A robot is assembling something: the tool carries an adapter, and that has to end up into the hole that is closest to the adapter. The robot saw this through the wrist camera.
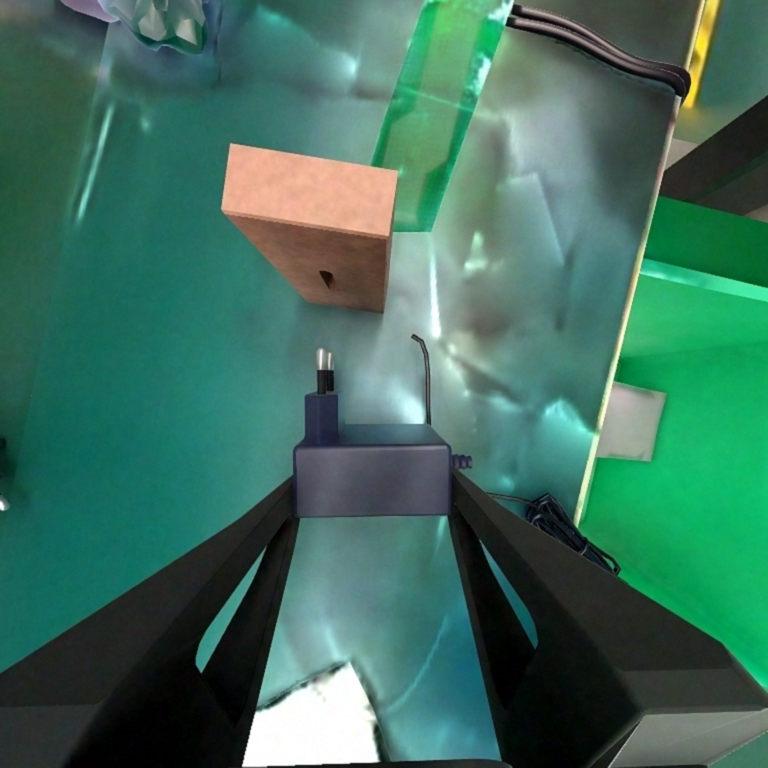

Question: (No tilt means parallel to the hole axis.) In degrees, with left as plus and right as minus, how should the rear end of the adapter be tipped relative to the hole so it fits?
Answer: +9°
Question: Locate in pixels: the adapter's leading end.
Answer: (325, 349)
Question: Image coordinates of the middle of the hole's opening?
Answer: (330, 281)
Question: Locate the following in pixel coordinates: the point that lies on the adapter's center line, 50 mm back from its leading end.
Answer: (327, 461)
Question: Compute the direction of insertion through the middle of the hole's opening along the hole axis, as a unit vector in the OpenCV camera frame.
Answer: [0.15, -0.99, -0.02]
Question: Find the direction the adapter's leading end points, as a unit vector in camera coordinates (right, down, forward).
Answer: [0.00, -1.00, -0.04]
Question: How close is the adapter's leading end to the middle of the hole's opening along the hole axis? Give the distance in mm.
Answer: 30 mm
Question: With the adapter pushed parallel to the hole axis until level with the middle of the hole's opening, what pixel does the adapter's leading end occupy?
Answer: (335, 281)
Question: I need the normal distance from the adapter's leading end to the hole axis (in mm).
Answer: 3 mm
